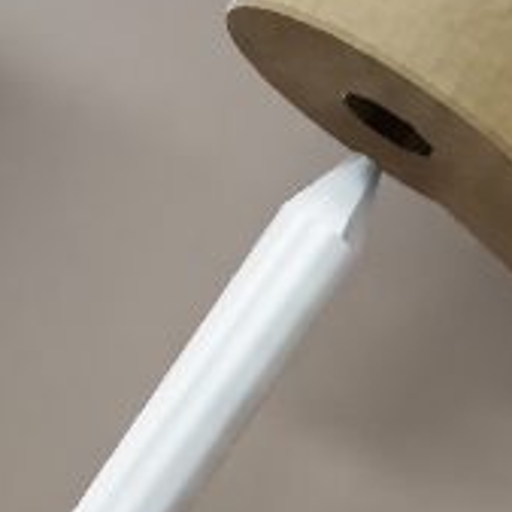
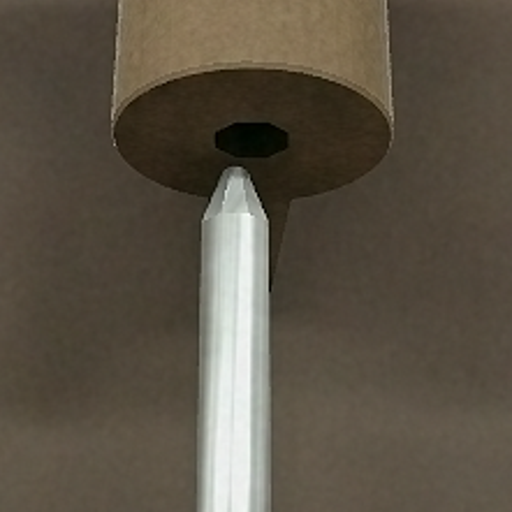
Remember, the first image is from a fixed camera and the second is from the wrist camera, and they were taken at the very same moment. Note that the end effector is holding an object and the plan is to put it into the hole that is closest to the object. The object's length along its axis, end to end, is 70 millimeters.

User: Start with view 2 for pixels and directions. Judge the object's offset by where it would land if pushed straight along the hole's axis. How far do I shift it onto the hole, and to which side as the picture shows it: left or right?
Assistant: 1.7 mm to the right
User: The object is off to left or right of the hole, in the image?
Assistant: Left
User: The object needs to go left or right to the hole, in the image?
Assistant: Right
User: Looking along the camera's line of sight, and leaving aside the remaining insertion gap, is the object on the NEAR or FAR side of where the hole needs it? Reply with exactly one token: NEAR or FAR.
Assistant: FAR
